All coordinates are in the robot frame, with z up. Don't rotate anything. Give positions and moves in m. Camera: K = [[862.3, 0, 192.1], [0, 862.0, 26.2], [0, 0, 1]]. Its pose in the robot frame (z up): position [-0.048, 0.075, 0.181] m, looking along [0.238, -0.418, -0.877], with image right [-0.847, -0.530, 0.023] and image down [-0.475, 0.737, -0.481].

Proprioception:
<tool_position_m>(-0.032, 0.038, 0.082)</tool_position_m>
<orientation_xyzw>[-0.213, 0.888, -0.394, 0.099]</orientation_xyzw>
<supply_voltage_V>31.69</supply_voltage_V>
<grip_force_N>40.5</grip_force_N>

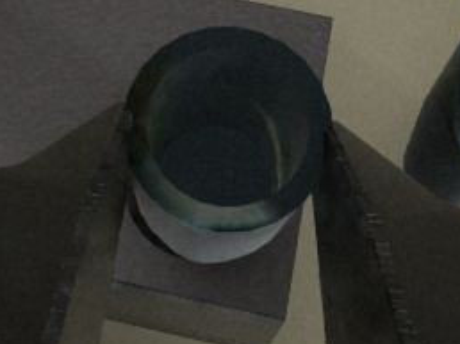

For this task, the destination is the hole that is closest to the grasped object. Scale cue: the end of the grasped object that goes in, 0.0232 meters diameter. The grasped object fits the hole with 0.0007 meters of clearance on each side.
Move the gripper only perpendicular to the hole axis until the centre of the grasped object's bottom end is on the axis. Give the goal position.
(-0.029, 0.036, 0.082)
